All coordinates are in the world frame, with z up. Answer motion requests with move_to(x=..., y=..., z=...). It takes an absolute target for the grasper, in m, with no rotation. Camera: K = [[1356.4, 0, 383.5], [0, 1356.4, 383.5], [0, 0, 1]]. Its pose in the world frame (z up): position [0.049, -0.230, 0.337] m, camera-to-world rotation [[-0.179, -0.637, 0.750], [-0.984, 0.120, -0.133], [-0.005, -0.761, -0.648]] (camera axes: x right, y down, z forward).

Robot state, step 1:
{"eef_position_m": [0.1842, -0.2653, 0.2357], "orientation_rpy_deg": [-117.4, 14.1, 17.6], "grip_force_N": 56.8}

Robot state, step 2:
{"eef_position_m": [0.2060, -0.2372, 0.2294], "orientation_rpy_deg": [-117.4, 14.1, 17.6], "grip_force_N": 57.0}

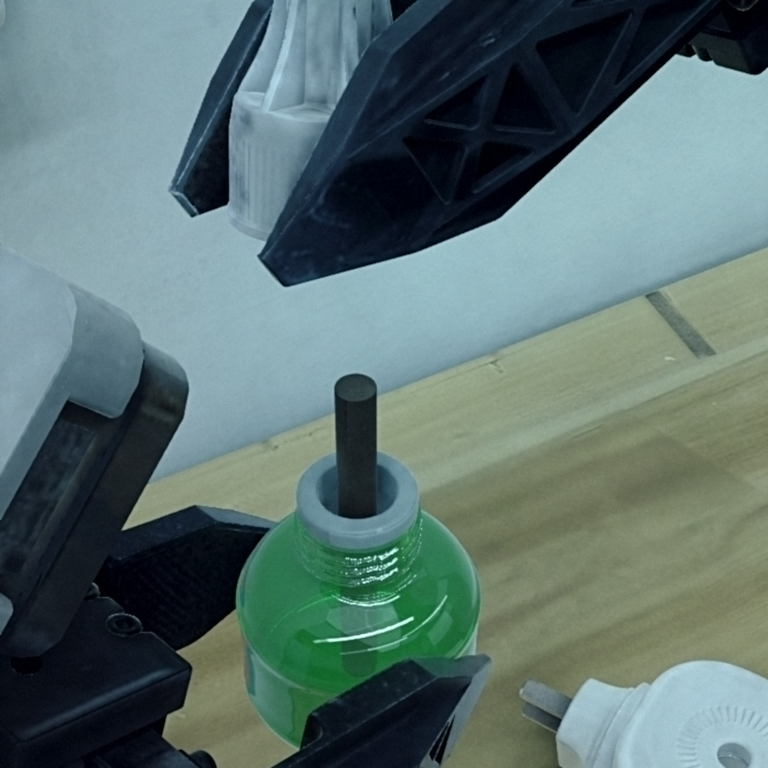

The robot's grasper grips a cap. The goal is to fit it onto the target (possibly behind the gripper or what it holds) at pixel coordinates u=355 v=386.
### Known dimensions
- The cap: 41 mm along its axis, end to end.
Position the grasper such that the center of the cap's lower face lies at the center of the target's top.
move_to(x=0.2088, y=-0.2412, z=0.1951)
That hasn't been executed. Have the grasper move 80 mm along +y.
move_to(x=0.2060, y=-0.1572, z=0.2294)
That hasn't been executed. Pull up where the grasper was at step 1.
[0.1842, -0.2653, 0.2357]
